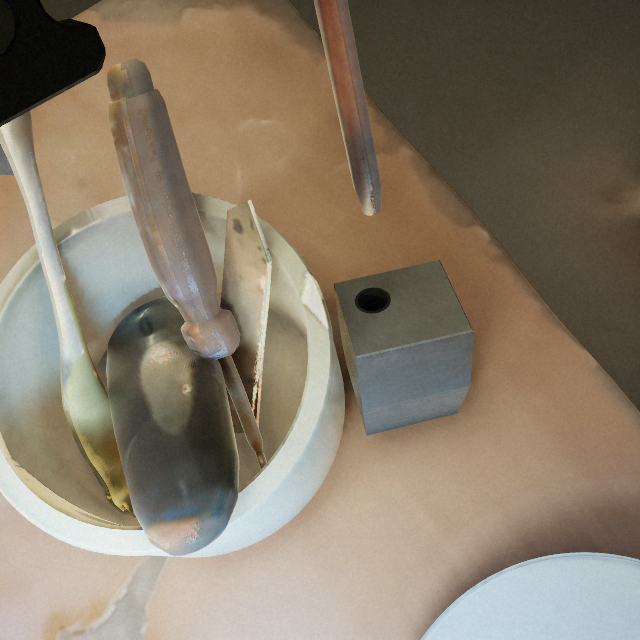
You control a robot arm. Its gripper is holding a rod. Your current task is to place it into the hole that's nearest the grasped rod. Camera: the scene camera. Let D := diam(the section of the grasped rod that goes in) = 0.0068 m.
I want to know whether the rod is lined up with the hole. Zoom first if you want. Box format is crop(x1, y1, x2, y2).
crop(240, 100, 490, 350)
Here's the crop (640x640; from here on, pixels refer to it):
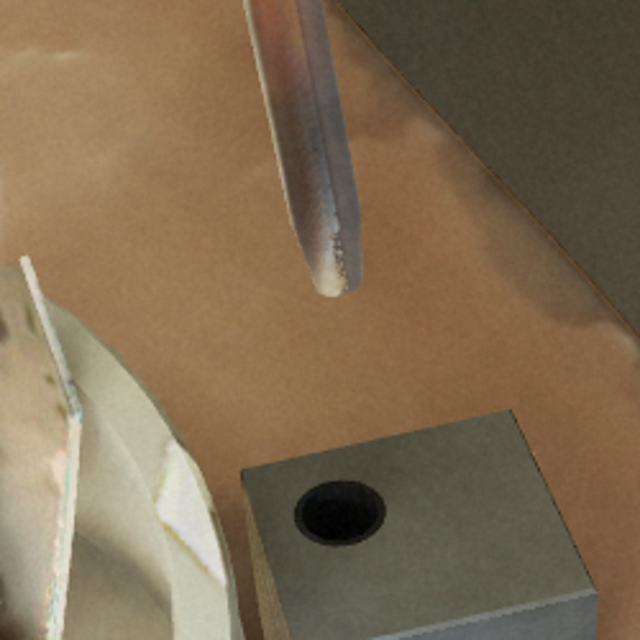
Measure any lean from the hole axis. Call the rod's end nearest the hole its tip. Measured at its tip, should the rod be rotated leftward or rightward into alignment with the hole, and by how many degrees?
Leftward, 6°
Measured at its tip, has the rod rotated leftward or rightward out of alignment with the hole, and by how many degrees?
Rightward, 6°
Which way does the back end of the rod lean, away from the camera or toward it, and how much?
Away from the camera, 7 degrees.
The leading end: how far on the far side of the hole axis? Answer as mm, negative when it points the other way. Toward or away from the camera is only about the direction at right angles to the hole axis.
0.9
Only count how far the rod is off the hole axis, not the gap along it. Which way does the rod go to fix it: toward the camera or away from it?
Toward the camera, 0.9 mm.
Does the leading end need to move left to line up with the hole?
Yes
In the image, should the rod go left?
Yes
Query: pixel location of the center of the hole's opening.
[339, 512]
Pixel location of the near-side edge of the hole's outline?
[341, 540]
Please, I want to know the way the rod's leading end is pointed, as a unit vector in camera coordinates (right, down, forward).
[0.21, 0.75, 0.63]
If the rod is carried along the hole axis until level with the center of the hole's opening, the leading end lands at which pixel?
[356, 505]
